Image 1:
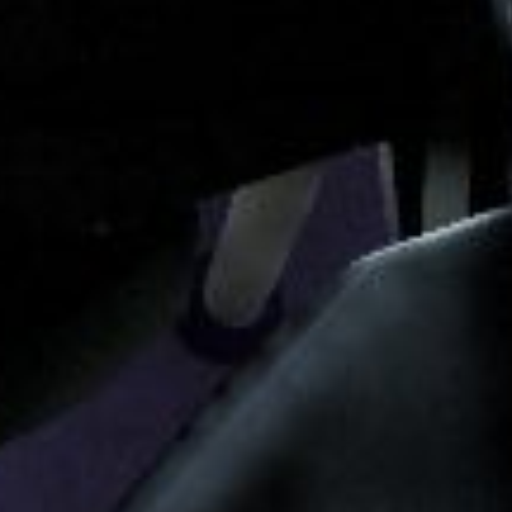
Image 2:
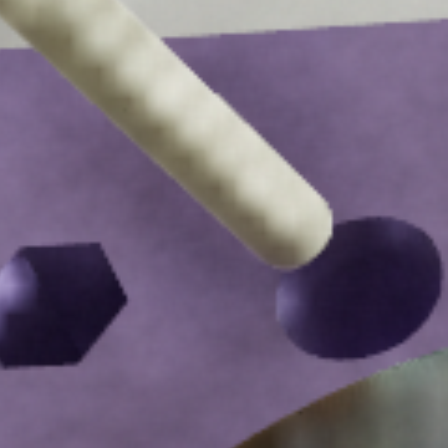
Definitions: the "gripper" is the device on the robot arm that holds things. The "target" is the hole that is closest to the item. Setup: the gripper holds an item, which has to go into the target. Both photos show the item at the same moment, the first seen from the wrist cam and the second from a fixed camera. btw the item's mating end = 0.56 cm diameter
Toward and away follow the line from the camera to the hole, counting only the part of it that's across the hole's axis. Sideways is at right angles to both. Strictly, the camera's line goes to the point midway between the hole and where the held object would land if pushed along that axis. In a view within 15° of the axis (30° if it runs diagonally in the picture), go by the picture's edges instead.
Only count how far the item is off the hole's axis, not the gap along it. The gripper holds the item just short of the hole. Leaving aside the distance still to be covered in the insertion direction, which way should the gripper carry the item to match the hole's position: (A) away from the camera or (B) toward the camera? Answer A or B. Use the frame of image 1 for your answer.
A
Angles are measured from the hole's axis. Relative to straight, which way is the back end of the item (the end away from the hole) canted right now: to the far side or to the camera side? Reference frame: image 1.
Camera side
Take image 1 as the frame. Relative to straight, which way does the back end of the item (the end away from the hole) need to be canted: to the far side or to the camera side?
Far side
